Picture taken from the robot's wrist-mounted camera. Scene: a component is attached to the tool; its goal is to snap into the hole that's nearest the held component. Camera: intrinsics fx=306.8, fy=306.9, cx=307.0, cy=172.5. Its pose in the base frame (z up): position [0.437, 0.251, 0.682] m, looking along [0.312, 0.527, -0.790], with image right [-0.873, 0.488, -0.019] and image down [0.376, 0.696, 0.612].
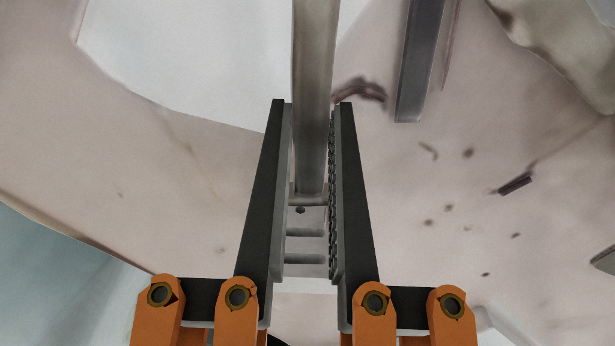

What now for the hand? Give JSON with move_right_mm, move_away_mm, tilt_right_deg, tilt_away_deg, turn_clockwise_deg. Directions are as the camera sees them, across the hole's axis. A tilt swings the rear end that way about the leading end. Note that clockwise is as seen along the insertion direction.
{"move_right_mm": -2.9, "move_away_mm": -0.1, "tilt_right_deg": 1, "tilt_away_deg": 6, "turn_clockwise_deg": 0}
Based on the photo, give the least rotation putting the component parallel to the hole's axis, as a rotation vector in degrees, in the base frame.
[5, -3, -1]
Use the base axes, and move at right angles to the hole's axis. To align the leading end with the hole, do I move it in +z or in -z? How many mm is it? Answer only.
+z, 0.1 mm
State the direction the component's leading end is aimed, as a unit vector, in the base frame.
[0.51, 0.85, -0.10]
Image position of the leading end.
(304, 228)
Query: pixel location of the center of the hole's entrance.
(299, 232)
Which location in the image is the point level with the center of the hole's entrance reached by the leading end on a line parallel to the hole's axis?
(304, 232)
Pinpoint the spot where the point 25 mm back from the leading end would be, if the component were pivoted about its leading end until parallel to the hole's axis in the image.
(306, 196)
